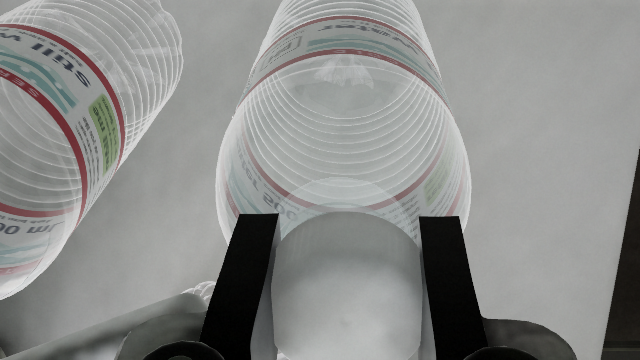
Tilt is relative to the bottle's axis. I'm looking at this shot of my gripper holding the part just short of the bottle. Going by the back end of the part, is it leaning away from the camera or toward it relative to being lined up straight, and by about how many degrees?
Away from the camera, 2.3°

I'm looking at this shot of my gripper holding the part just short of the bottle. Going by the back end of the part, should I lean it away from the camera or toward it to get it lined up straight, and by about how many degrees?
Toward the camera, 2.3°

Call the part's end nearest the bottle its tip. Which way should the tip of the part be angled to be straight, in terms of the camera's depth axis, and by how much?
Away from the camera, 2.3°

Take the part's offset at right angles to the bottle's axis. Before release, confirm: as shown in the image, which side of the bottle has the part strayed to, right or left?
Right

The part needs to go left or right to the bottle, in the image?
Left

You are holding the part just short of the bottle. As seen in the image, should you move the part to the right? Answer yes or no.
No

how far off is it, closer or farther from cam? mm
closer, 8.2 mm

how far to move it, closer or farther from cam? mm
farther, 8.2 mm
